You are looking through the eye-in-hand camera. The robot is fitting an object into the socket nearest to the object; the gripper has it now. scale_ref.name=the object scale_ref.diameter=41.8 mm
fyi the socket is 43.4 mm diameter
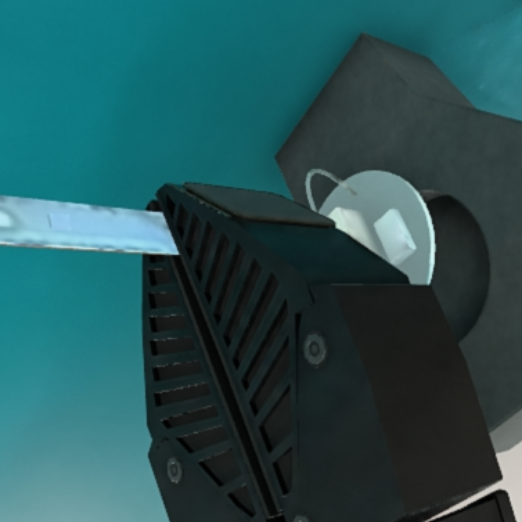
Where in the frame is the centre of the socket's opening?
(420, 272)
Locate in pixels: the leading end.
(369, 255)
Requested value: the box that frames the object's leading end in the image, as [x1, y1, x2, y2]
[313, 172, 436, 339]
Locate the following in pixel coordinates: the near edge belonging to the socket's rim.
(490, 276)
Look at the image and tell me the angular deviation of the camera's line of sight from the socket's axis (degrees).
39
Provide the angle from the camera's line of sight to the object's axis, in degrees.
44
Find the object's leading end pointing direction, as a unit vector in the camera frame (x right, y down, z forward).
[0.70, 0.08, 0.71]
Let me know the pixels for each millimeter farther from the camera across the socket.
2.9
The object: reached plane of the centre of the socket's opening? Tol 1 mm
No
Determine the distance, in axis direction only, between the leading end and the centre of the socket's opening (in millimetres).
17.0
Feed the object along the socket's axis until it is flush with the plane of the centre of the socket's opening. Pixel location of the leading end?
(413, 258)
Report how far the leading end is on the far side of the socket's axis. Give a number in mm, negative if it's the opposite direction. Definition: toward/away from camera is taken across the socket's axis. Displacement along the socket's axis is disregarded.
2.6
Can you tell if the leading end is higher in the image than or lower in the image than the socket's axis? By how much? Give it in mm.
3.7 mm higher
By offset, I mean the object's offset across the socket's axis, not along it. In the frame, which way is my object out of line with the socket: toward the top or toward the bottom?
top
